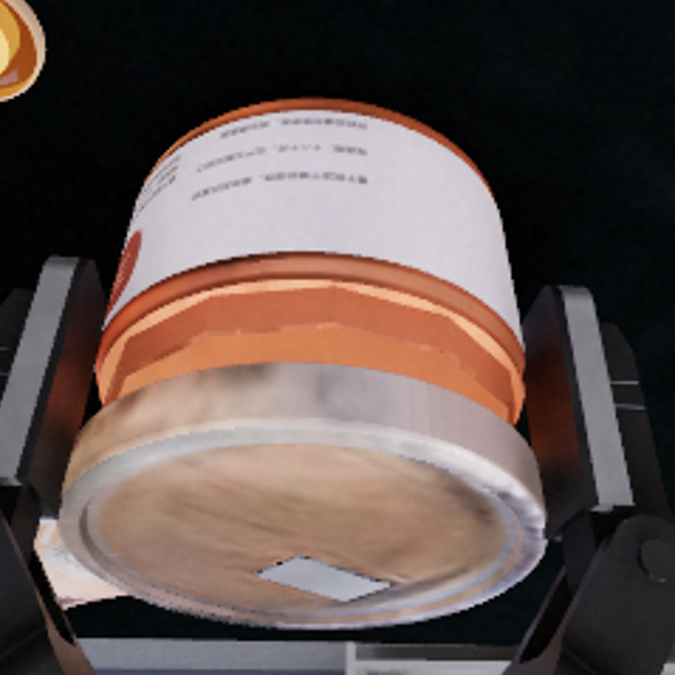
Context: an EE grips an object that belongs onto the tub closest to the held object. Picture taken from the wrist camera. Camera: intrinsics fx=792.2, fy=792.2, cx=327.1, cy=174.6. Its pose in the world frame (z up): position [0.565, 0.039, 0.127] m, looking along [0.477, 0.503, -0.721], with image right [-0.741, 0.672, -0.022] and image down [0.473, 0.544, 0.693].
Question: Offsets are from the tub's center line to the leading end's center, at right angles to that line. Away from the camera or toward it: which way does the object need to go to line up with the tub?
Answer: toward
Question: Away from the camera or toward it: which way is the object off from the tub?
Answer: away
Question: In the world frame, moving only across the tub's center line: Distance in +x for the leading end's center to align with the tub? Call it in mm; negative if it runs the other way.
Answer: -3.5
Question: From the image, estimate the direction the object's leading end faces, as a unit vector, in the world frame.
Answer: [0.00, 0.01, -1.00]
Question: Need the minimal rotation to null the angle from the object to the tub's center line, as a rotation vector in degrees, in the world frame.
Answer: [0, 0, 0]
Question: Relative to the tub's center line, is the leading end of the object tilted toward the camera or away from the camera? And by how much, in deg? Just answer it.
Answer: 0°
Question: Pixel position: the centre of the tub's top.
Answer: [308, 445]
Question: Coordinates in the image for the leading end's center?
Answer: [304, 491]
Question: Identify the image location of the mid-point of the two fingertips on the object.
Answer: [318, 277]
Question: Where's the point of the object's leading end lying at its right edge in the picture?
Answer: [534, 500]
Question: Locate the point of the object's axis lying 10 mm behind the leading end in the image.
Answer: [301, 546]
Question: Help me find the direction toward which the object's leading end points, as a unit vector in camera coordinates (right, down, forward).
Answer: [0.02, -0.69, 0.73]
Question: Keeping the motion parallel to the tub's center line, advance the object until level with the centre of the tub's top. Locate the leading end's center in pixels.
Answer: [305, 456]
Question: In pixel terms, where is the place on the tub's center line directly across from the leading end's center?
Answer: [307, 480]
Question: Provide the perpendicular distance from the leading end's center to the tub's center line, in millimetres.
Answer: 4.4 mm
